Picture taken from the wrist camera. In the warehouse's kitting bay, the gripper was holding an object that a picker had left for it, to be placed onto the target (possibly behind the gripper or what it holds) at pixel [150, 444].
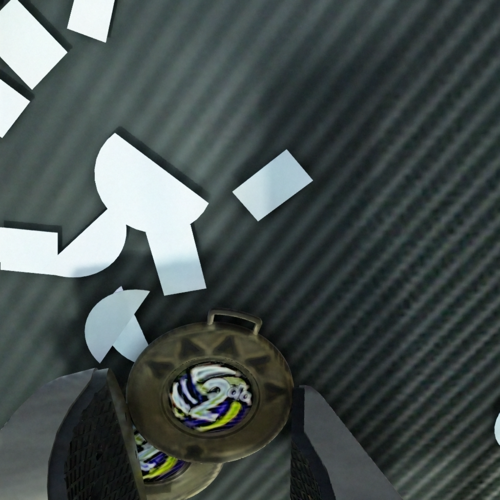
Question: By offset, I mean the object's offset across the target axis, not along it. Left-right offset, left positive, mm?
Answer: -12.9 mm

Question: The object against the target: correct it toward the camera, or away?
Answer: away

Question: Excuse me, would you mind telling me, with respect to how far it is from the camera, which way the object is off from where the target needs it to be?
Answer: Too near the camera
